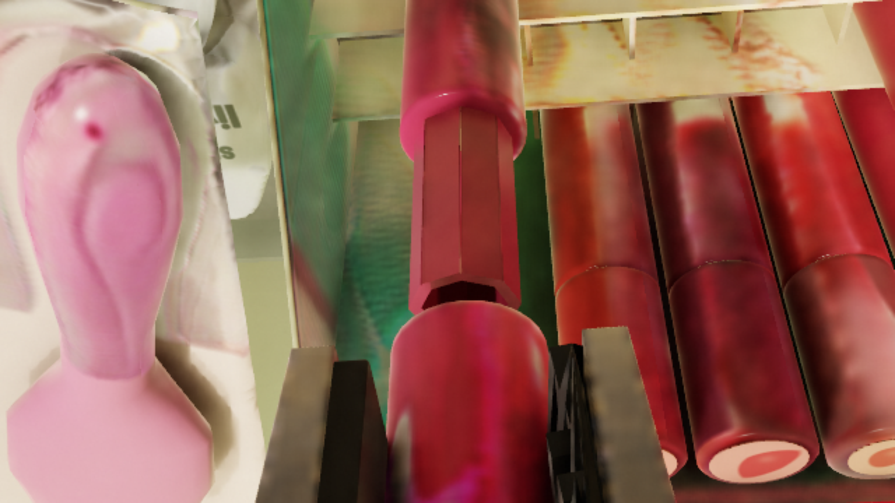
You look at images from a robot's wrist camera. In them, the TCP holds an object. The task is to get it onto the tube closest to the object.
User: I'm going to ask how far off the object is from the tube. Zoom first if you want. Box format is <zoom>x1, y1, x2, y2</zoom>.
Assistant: <zoom>200, 53, 650, 503</zoom>
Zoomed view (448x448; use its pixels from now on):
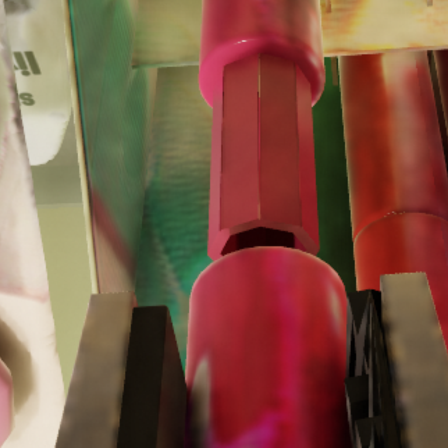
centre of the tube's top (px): (263, 252)
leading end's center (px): (268, 299)
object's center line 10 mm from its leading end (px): (269, 372)
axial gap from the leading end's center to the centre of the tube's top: 7.7 mm
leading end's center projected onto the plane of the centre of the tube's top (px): (267, 241)
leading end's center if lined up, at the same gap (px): (263, 309)
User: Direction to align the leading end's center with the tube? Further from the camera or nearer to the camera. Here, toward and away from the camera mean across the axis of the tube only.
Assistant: further
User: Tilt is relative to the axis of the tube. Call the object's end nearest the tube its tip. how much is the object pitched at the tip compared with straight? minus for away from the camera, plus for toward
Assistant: -12°
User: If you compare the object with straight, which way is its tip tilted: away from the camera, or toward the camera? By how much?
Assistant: Away from the camera, 12 degrees
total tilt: 12°
